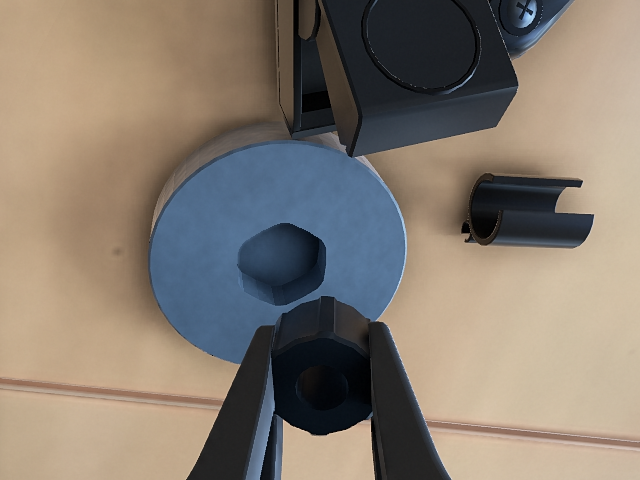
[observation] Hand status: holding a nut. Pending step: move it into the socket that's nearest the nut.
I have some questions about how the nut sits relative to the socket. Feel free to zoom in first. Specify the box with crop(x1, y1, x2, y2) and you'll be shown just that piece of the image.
crop(180, 180, 440, 440)
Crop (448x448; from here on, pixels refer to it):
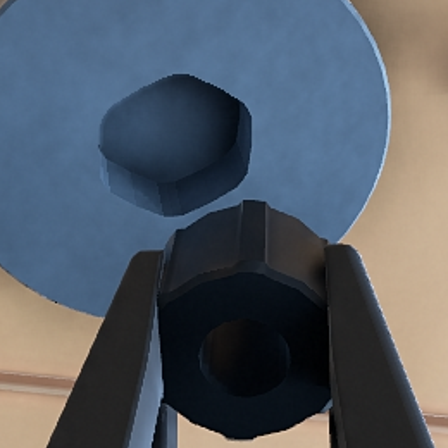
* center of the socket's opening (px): (176, 148)
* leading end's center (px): (248, 279)
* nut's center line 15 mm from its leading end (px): (244, 354)
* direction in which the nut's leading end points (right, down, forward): [0.03, -0.35, 0.94]
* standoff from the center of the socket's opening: 30.9 mm
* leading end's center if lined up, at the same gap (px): (208, 281)
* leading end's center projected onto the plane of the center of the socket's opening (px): (209, 147)
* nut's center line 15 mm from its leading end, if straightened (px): (275, 367)

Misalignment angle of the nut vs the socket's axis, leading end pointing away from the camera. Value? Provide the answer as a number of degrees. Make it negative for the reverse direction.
10

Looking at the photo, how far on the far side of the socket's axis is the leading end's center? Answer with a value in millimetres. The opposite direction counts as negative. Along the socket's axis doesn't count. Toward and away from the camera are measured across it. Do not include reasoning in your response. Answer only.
1.4

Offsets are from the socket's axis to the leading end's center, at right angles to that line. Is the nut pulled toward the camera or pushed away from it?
pushed
